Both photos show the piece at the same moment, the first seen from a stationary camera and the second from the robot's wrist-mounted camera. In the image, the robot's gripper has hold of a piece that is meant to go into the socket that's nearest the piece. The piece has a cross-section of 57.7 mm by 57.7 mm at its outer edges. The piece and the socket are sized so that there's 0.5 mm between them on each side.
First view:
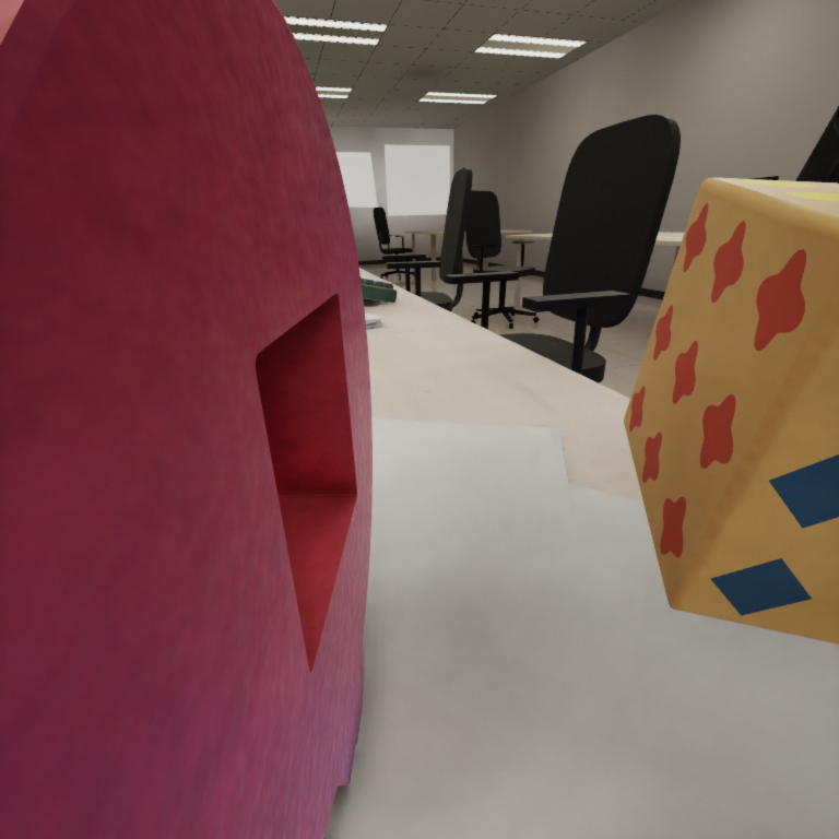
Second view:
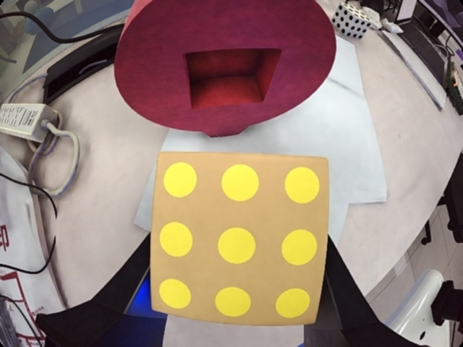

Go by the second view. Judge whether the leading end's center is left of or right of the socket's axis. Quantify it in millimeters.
3 mm left

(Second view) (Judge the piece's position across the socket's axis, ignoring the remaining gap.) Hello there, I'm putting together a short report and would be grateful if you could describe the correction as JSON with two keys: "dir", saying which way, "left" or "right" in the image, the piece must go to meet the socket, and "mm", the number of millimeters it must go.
{"dir": "right", "mm": 3}

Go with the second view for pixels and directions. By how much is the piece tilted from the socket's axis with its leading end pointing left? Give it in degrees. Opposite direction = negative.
-13

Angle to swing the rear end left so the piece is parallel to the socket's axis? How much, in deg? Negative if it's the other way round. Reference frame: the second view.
-13

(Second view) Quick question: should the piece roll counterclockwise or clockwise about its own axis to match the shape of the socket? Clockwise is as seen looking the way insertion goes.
Clockwise

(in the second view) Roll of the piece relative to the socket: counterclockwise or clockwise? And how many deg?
9° counterclockwise

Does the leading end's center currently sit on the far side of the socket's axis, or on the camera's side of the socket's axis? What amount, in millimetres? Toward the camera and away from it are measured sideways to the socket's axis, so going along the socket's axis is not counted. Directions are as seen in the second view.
19 mm to the camera's side

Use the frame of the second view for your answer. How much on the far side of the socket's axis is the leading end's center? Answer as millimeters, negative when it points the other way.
-19

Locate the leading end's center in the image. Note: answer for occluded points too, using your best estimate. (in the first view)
(684, 373)

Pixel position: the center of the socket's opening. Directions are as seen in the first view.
(326, 453)

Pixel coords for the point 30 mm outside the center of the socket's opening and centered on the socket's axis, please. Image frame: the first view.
(468, 451)

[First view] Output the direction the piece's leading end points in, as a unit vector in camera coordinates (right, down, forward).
[-0.97, -0.15, 0.19]

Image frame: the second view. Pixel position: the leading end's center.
(244, 169)

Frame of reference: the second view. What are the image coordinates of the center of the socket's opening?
(230, 81)

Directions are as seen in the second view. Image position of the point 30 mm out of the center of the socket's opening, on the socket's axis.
(239, 117)

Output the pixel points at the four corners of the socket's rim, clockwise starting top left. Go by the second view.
(181, 53), (282, 49), (263, 102), (191, 109)

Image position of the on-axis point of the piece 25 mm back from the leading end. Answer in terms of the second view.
(241, 225)

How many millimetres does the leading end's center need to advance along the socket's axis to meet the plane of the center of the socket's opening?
67 mm

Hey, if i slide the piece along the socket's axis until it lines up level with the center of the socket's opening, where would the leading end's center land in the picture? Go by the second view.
(222, 62)

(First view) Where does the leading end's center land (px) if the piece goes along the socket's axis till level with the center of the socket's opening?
(308, 380)

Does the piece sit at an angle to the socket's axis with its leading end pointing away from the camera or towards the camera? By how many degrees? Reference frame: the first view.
10° away

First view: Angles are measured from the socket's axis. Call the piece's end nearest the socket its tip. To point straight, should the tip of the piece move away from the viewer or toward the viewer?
toward

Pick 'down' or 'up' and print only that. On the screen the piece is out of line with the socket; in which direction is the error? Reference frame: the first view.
up

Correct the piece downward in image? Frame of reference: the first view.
Yes

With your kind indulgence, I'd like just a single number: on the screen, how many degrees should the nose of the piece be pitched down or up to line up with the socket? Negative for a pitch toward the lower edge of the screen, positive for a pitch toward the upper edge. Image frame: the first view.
-10°
